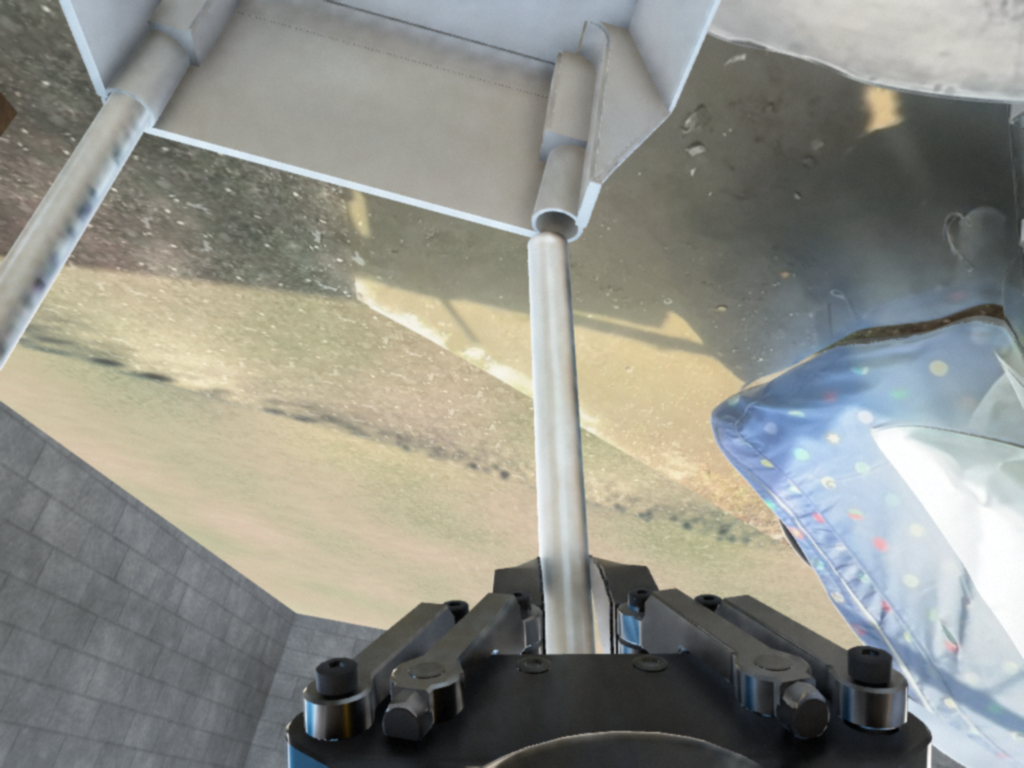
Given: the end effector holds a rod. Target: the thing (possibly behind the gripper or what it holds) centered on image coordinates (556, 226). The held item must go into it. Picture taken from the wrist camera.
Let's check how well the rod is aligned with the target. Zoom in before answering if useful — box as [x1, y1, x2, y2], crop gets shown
[430, 150, 650, 370]
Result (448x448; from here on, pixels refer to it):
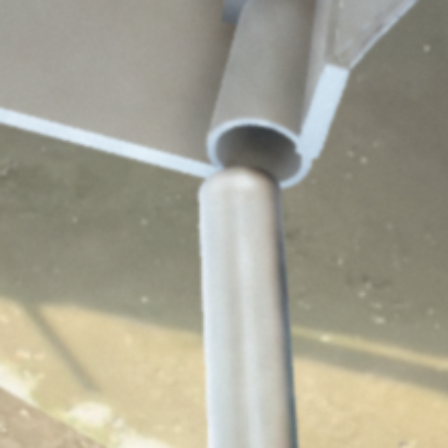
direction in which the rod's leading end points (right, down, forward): [-0.02, -0.88, 0.48]

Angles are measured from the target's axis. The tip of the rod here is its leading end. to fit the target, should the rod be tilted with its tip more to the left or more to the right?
right

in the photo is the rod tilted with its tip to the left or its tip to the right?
left
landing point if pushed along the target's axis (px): x=244, y=174
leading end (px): x=239, y=191

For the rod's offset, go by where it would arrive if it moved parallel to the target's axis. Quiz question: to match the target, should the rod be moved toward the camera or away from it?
Toward it

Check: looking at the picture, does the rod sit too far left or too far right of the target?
Too far left

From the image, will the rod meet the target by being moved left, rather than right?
No
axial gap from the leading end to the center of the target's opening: 4 mm
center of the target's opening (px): x=258, y=155
